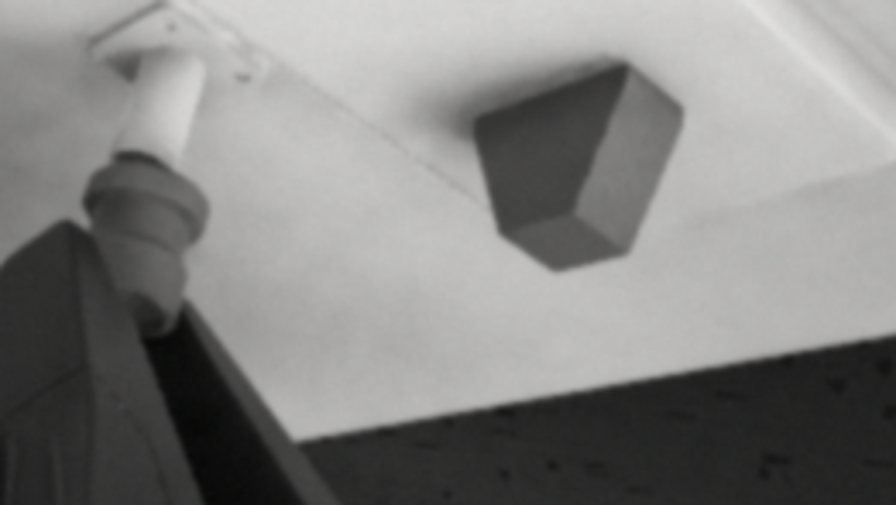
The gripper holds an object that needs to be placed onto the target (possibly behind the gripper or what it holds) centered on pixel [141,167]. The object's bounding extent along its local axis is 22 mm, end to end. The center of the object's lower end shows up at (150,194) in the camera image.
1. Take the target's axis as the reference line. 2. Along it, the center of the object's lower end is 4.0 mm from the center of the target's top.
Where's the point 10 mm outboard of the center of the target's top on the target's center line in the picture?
(117,241)
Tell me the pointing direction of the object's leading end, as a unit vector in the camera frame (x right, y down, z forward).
[0.18, -0.75, 0.63]
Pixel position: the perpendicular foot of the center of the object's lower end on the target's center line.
(132,196)
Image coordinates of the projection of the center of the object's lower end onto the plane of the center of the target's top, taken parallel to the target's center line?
(159,165)
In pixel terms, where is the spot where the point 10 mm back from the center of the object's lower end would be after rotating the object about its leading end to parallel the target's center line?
(125,271)
